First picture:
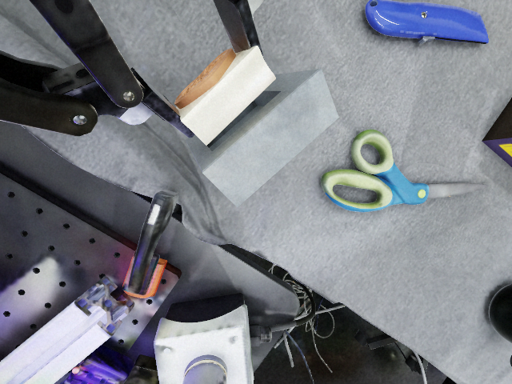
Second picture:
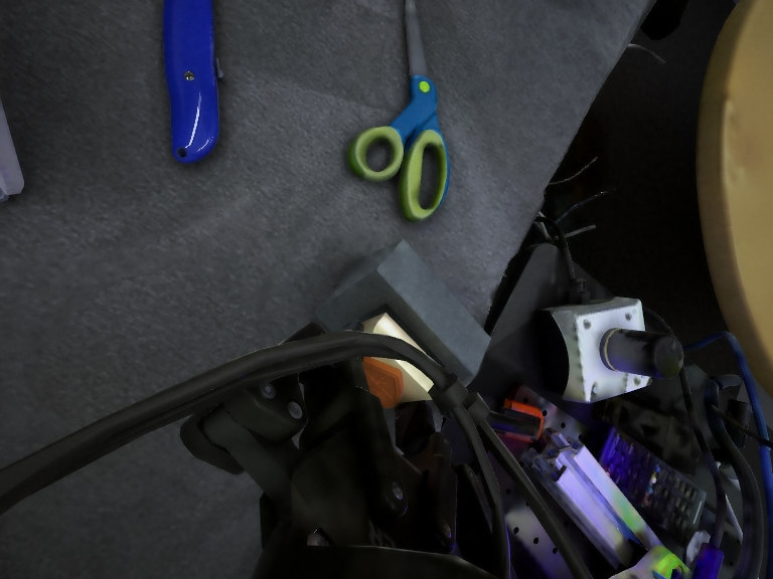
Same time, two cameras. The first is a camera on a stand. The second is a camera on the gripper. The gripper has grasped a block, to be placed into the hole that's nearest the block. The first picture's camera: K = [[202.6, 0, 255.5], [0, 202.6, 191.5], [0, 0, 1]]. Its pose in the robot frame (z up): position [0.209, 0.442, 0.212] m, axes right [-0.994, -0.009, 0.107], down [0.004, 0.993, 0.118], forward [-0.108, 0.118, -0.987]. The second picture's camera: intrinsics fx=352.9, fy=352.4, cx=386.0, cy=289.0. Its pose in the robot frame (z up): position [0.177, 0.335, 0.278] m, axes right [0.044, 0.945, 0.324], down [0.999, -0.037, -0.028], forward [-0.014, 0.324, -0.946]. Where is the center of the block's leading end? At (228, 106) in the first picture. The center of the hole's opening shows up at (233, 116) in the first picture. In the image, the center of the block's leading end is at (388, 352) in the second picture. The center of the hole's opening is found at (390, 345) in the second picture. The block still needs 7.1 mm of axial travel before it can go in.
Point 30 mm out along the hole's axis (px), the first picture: (202, 73)
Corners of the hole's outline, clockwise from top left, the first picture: (197, 134), (248, 90), (281, 90), (212, 151)
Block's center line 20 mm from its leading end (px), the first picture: (206, 78)
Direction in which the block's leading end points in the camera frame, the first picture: [0.58, 0.57, 0.59]
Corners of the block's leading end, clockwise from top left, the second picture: (336, 333), (385, 311), (445, 373), (389, 384)
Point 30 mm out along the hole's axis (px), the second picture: (365, 383)
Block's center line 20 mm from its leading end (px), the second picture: (373, 379)
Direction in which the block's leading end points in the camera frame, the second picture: [0.42, -0.64, 0.64]
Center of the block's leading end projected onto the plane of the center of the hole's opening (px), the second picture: (393, 343)
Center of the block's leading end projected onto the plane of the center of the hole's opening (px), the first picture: (235, 116)

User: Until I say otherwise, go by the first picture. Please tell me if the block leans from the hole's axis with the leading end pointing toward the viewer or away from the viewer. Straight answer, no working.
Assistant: Away

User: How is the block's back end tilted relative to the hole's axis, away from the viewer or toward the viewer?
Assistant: Toward

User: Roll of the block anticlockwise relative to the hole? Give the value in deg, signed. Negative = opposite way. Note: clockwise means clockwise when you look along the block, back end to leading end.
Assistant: -3

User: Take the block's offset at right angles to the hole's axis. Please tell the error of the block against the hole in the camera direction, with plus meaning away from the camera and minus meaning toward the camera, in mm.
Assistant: -3.7 mm

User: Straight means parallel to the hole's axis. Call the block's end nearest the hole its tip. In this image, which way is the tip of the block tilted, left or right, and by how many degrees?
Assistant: Right, 4 degrees

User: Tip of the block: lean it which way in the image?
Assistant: Left

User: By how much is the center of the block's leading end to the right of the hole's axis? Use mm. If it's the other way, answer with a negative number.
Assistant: 1.2

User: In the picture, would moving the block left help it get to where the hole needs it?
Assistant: Yes

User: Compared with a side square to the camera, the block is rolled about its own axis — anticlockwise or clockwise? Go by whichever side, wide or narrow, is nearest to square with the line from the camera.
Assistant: Anticlockwise

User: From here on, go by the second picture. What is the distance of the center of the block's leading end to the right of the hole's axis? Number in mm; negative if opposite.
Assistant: 0.9
